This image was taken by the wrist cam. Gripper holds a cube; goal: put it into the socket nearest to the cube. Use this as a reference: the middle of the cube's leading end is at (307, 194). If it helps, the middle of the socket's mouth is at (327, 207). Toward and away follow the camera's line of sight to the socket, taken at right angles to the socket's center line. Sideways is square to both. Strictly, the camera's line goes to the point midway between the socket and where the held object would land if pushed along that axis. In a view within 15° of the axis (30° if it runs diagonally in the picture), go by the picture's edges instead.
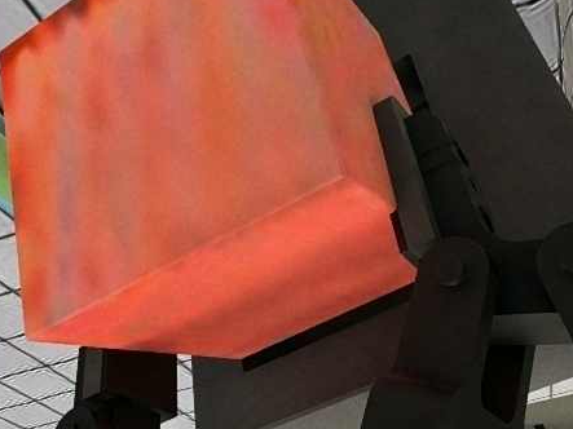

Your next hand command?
Tilt the cube's back end 4.3° toward the top of the picture and 11.2° further from the camera, pivoting on its leading end. Then guide it straight in.
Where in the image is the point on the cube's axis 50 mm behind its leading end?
(197, 134)
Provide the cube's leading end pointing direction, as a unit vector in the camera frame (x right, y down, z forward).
[0.49, 0.31, 0.81]
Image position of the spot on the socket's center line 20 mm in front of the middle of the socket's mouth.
(286, 177)
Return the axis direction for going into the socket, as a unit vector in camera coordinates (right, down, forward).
[0.57, 0.46, 0.68]
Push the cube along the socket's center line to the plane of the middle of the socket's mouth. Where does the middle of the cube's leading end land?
(326, 208)
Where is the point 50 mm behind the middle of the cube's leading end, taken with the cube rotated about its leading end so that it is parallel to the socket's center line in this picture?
(184, 103)
